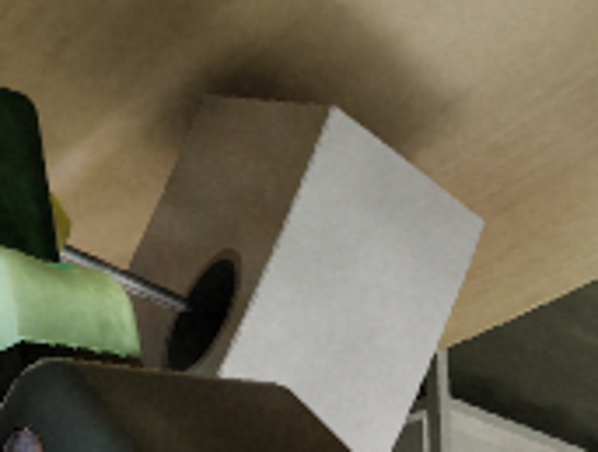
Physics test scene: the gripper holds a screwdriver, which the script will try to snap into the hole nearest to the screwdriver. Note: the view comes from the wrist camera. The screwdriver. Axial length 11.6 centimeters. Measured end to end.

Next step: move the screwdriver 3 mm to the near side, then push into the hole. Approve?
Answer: No. Tilt the screwdriver's back end 2° toward the top of the picture and 3° to the far side, pivoting on its leading end. Then make that move, and slide it straight in.
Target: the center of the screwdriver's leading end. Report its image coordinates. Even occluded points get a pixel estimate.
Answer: (192, 309)
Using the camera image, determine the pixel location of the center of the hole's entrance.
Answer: (201, 315)
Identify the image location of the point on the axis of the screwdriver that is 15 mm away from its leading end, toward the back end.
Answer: (121, 278)
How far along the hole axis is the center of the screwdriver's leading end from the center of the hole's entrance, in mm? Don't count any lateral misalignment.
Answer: 0 mm
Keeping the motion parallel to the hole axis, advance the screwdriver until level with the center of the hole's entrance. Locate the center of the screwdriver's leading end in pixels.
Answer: (192, 309)
